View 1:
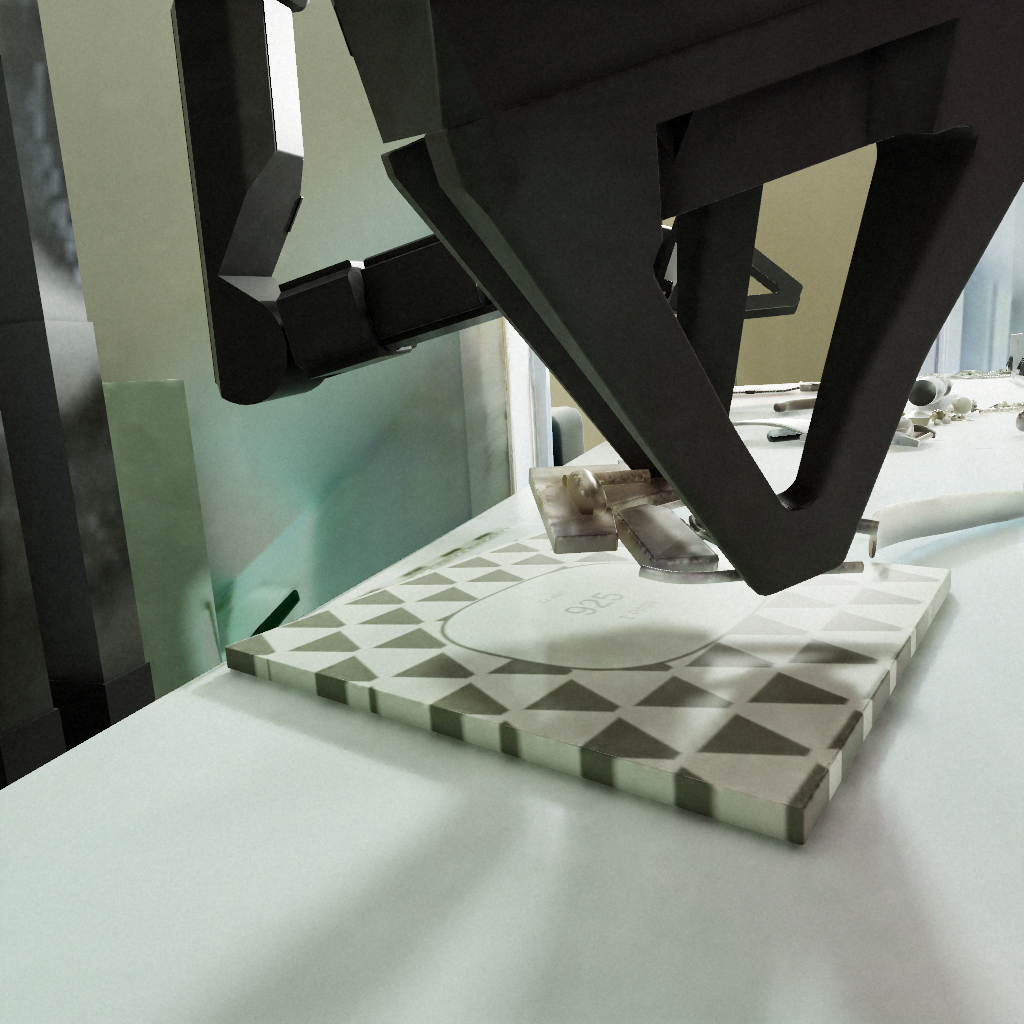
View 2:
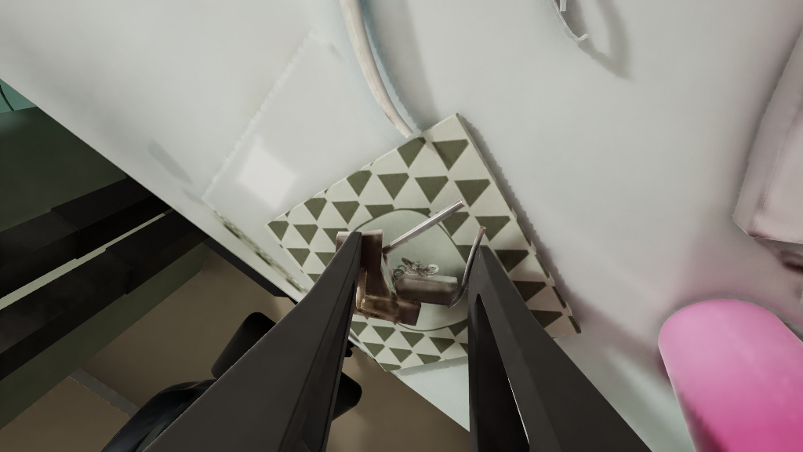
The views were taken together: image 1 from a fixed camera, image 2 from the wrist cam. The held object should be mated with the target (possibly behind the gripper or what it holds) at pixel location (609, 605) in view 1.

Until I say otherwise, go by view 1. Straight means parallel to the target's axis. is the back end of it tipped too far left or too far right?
right
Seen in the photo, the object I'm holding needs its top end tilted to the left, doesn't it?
Yes
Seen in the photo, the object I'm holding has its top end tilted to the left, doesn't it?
No
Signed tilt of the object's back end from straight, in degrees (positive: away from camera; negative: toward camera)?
-12°
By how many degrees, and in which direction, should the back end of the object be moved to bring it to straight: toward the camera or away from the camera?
12°, away from the camera
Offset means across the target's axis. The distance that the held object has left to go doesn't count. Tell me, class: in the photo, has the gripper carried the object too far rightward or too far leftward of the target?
It has carried it too far rightward.
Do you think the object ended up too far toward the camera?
No
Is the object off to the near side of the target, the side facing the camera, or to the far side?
far
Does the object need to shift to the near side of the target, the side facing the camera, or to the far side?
near
